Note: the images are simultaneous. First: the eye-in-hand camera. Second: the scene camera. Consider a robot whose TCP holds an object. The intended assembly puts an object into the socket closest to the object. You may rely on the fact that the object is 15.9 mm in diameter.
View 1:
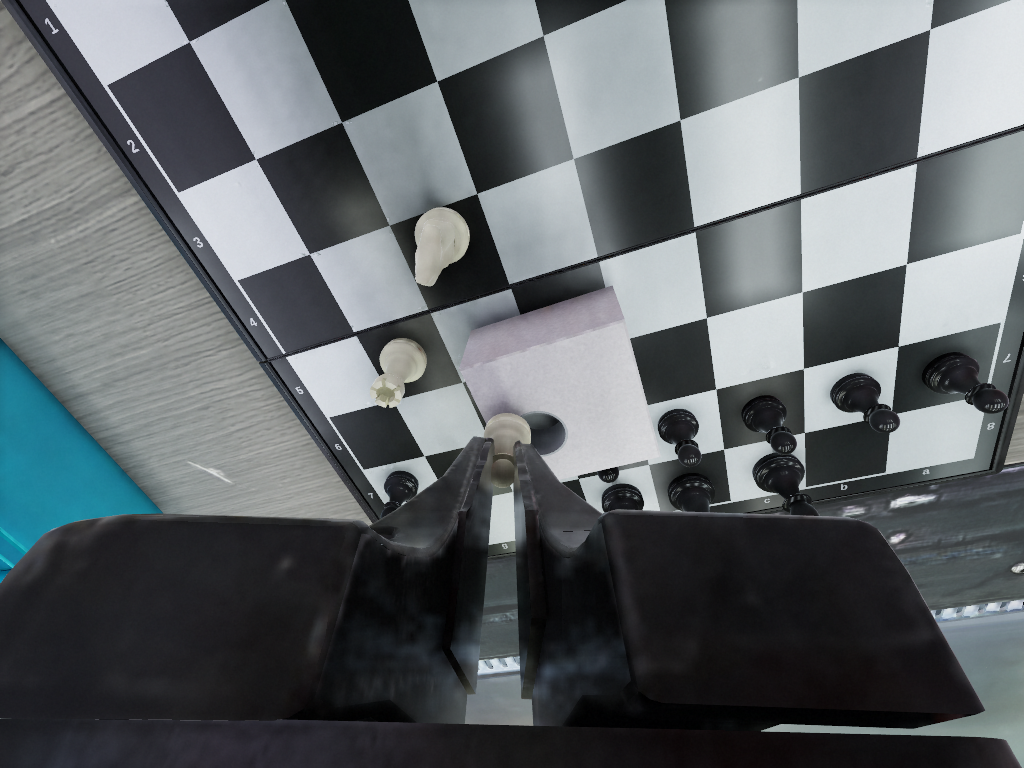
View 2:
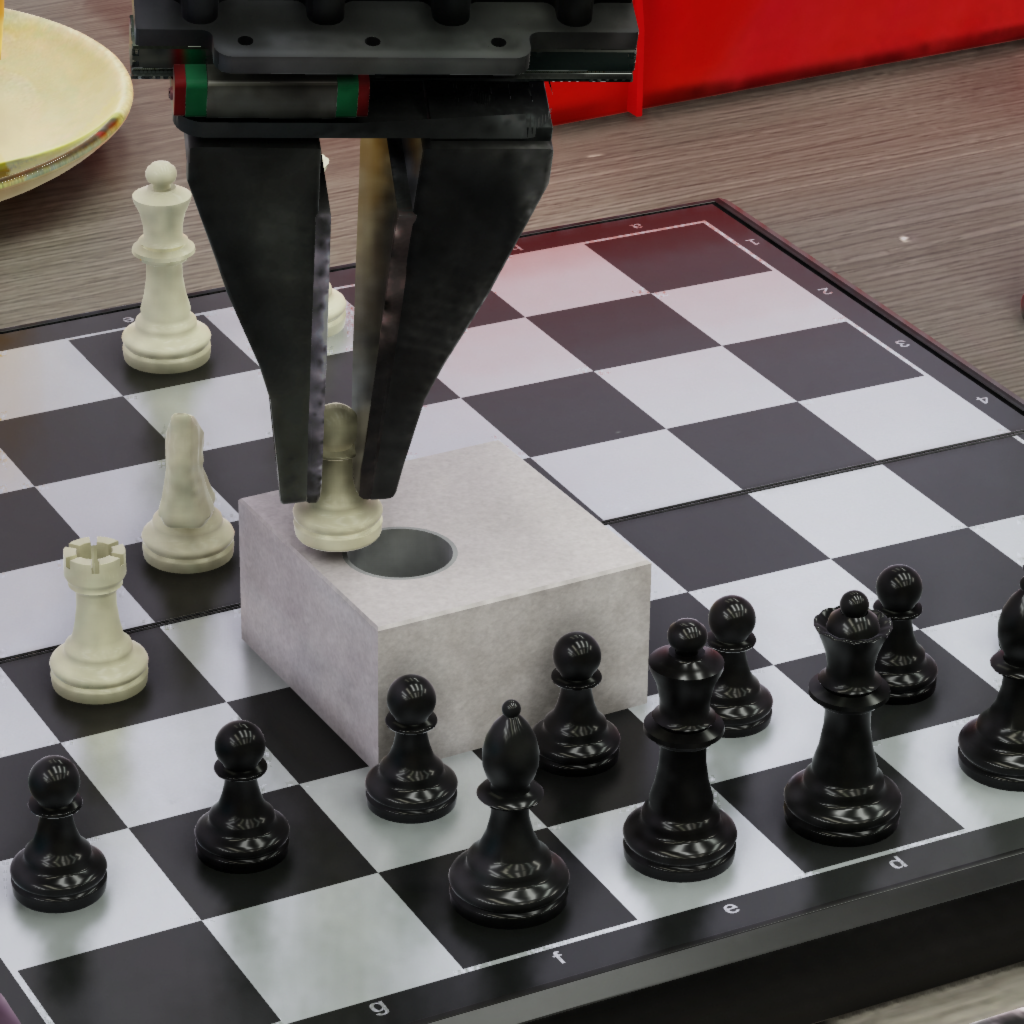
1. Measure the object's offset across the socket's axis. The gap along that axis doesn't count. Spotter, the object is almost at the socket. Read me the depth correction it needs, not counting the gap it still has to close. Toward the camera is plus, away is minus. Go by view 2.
+2 mm
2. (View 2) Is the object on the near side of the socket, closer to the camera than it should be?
No
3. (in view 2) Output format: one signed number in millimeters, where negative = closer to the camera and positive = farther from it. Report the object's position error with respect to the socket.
2
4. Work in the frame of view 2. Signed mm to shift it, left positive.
-11 mm
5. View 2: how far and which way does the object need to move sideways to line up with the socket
11 mm right
